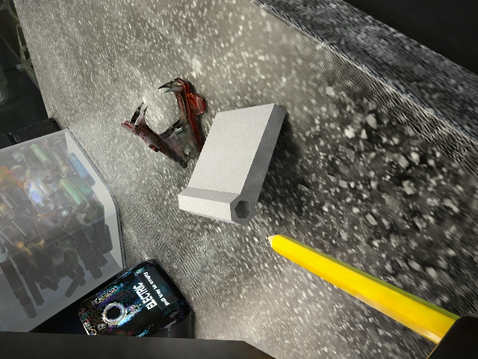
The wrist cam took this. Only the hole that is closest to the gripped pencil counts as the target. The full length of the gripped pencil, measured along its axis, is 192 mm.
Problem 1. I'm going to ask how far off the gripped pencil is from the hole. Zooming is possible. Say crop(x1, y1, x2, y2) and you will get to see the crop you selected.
crop(170, 130, 330, 290)
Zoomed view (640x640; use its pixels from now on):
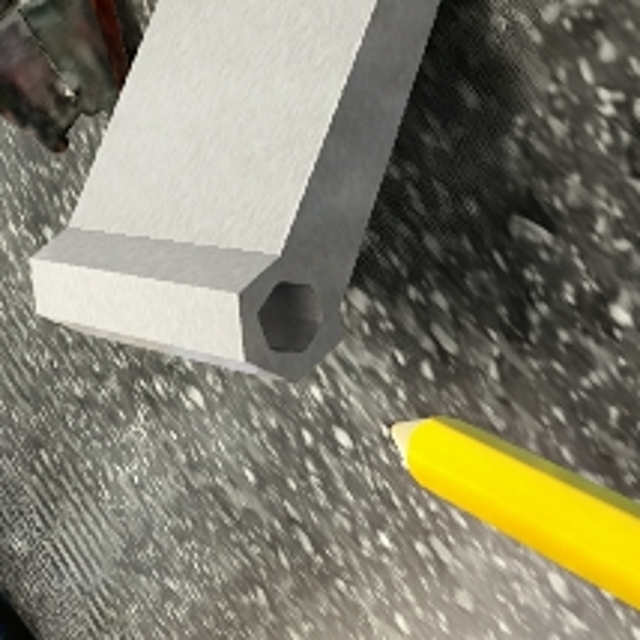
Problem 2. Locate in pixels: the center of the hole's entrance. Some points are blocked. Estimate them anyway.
(290, 317)
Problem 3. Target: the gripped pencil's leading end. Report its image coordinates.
(387, 425)
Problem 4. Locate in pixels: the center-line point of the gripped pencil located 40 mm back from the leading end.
(561, 515)
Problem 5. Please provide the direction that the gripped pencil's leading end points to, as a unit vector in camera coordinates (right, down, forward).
[-0.31, -0.08, 0.95]
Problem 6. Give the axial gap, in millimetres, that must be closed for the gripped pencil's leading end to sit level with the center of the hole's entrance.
25 mm
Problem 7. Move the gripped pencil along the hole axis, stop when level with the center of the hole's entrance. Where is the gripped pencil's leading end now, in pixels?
(266, 394)
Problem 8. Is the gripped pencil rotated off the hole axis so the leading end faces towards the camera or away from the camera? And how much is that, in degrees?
away, 11.5°
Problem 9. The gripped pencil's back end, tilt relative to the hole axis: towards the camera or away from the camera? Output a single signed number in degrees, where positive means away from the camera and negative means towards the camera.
-11.5
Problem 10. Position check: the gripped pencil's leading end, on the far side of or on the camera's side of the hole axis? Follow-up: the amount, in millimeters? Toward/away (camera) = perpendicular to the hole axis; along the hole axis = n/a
camera's side, 1 mm
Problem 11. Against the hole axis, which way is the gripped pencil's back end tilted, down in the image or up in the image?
down
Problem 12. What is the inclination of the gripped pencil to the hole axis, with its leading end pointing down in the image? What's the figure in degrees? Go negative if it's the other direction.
-4.9
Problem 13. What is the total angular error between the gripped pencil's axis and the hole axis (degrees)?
12.5°
